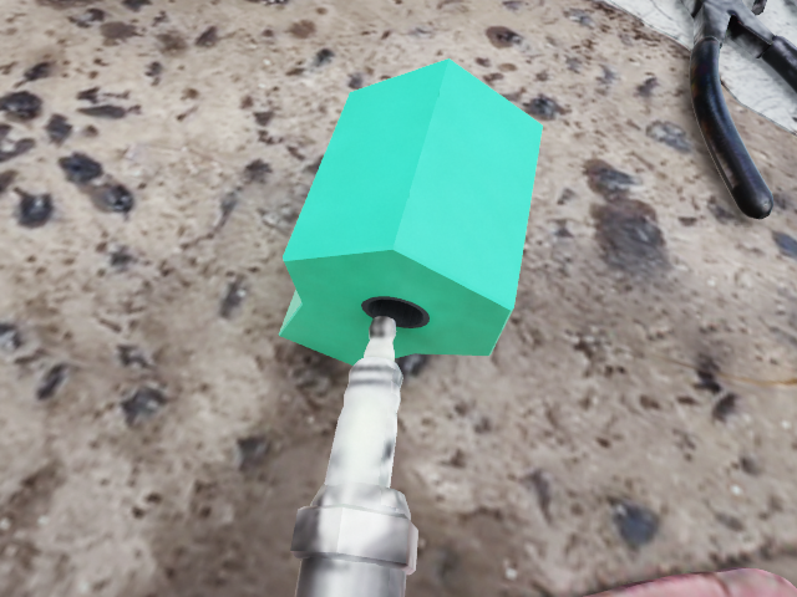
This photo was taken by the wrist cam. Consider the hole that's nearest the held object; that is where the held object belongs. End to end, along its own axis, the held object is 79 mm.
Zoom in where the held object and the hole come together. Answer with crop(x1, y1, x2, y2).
crop(200, 240, 530, 570)
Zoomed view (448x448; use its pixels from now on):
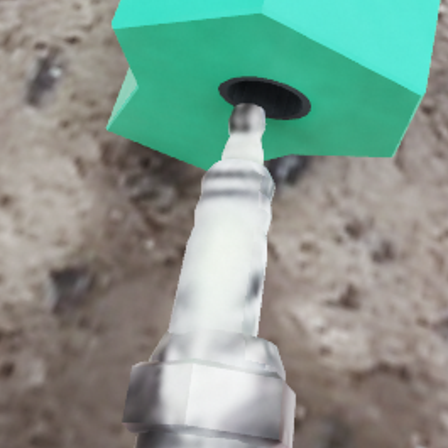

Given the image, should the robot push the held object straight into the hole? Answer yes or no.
No. Swing the held object's back end 6° left and 9° away from the camera, pivoting on its leading end. Shift the held object 1.9 mm right. Then slide it straight in.

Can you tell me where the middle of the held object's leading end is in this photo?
(248, 111)

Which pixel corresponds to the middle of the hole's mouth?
(264, 98)

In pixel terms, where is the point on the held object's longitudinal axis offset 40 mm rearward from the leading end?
(206, 383)

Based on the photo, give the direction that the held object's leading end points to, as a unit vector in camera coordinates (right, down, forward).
[0.12, -0.83, 0.55]

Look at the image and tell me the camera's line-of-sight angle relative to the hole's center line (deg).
67°

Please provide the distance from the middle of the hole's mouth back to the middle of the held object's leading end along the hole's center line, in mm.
2.7 mm

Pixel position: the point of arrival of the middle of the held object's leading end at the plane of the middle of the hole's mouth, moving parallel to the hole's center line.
(252, 96)

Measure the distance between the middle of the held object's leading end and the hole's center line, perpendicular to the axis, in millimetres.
1.9 mm
